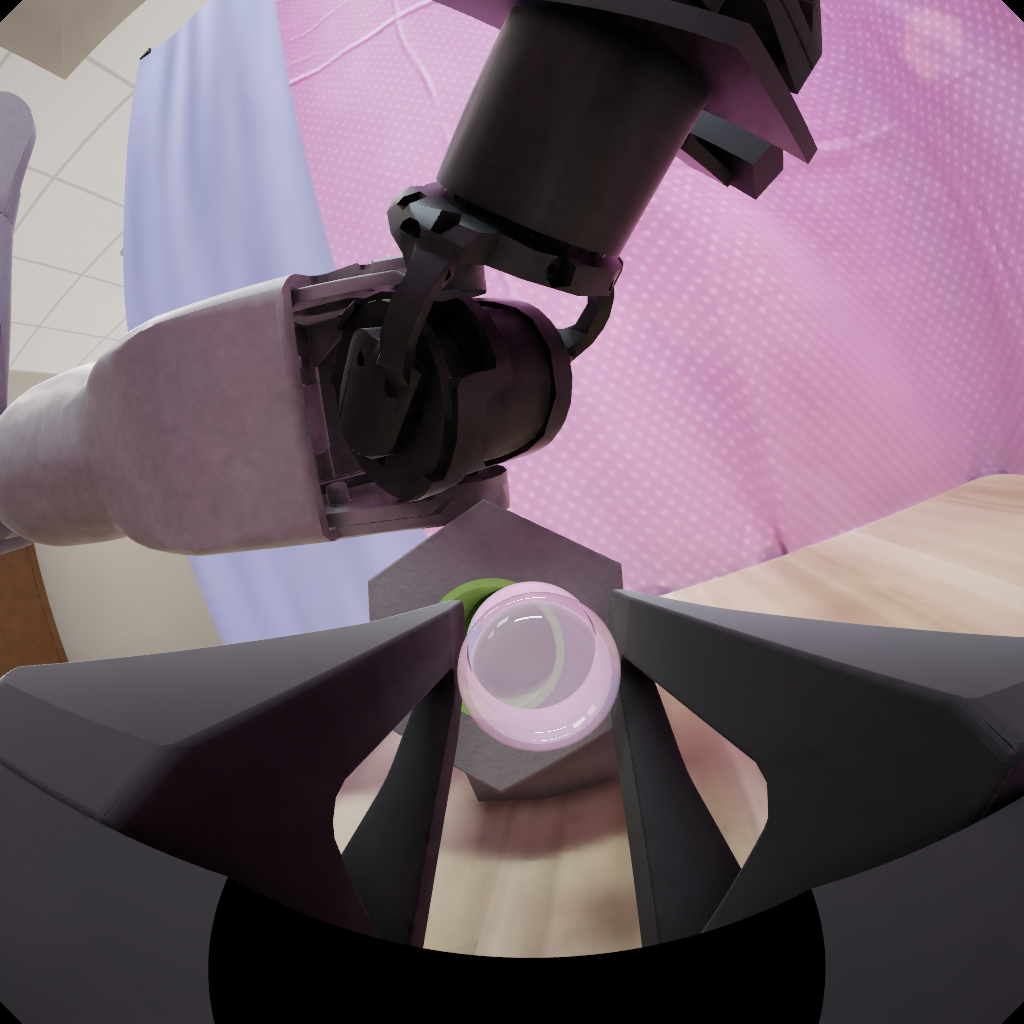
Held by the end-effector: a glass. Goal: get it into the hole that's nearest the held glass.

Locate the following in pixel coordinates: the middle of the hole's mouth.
(491, 650)

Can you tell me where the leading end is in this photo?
(531, 646)

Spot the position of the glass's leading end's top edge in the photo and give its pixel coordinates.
(531, 581)

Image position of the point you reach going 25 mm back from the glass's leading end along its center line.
(533, 656)

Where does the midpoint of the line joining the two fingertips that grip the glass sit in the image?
(535, 628)

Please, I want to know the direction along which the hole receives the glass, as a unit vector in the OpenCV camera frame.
[0.17, 0.16, 0.97]

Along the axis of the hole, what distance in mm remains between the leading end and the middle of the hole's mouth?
Can't tell exactly when looking along the axis: probably 0 to 6 mm. A side view would settle it.

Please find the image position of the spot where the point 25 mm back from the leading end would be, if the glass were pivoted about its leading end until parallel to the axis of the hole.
(515, 660)

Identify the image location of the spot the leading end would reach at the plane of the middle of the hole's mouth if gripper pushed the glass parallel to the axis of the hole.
(533, 645)

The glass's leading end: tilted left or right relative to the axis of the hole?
left

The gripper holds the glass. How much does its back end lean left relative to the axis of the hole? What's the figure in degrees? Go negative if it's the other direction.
-8

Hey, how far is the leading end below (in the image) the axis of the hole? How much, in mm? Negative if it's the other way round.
-1.5

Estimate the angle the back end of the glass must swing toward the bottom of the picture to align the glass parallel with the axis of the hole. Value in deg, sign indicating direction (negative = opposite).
2

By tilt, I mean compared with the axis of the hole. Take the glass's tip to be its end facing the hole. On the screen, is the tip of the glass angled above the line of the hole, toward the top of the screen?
No

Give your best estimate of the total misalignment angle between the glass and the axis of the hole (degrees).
9
